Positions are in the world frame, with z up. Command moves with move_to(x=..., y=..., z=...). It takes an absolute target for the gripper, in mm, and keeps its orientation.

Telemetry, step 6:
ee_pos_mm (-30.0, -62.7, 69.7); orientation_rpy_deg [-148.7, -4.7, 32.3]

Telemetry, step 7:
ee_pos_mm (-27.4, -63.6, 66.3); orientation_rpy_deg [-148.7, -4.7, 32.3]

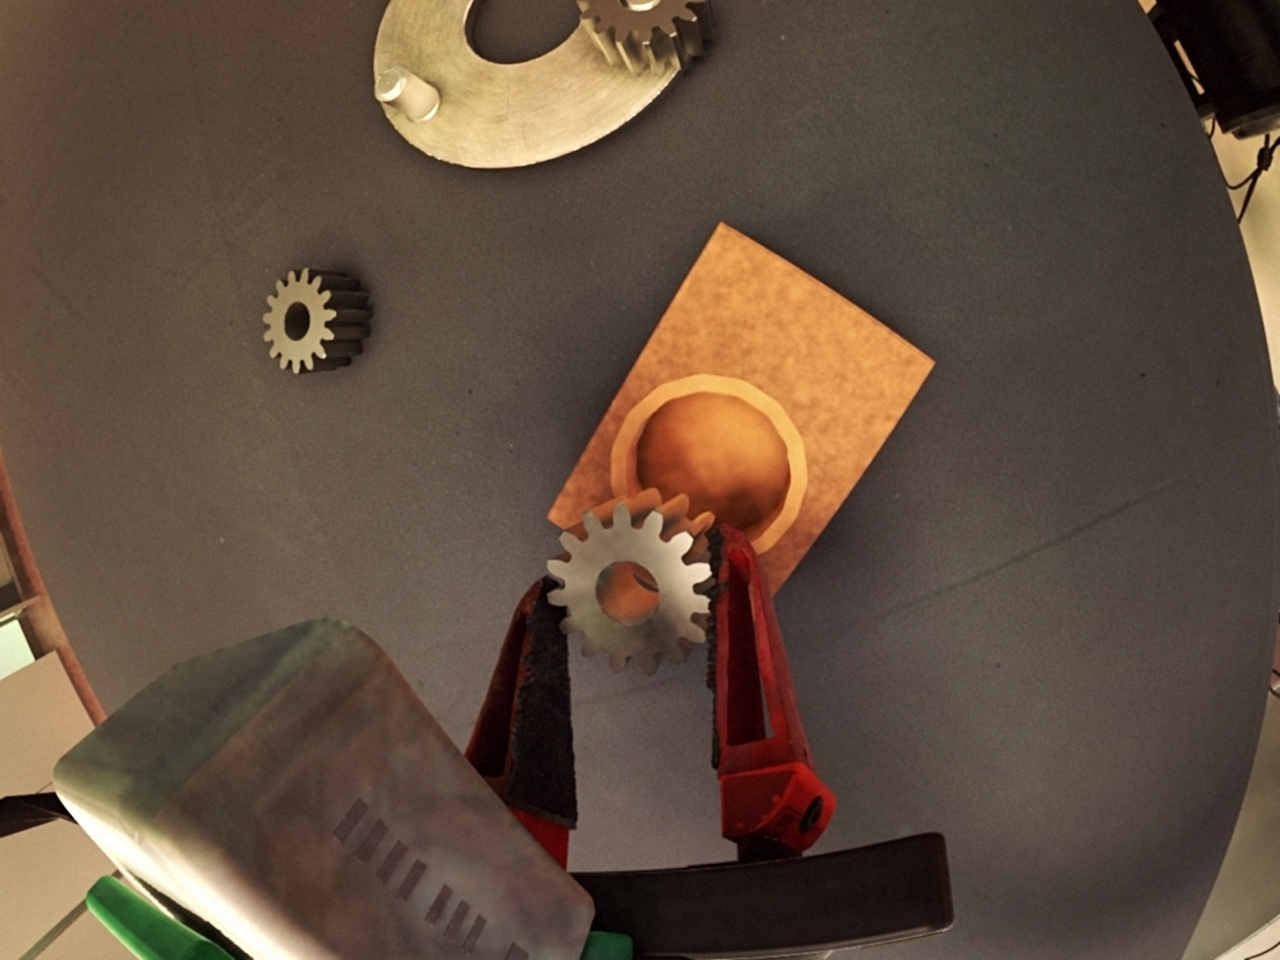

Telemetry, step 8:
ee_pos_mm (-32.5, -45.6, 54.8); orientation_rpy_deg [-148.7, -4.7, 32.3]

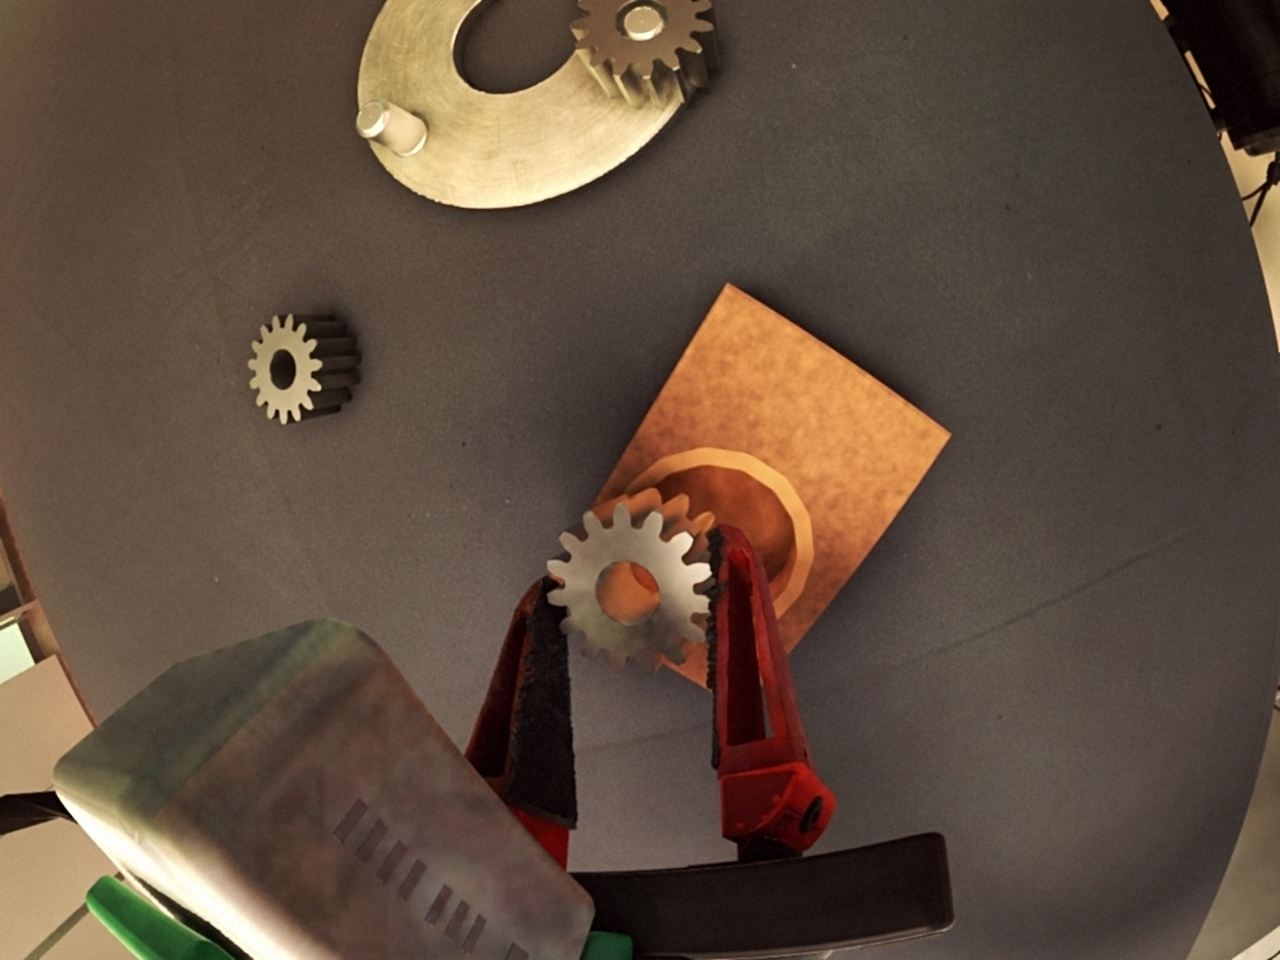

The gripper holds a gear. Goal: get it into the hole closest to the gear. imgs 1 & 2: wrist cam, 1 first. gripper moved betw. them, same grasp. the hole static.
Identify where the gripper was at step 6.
(-30.0, -62.7, 69.7)
